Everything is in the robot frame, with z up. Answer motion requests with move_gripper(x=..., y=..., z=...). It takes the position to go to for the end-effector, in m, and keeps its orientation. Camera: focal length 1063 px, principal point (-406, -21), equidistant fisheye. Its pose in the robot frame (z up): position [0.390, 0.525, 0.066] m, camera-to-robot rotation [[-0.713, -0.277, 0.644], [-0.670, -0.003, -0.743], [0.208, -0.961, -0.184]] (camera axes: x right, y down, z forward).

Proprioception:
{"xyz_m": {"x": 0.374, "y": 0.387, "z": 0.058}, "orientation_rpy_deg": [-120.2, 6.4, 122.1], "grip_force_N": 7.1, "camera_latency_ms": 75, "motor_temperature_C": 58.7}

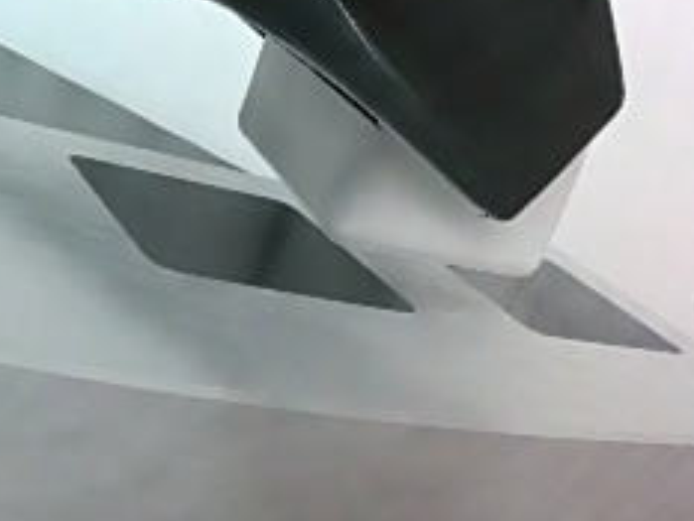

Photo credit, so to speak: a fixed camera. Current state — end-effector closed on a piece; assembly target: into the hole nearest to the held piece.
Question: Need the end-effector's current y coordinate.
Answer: 0.387 m
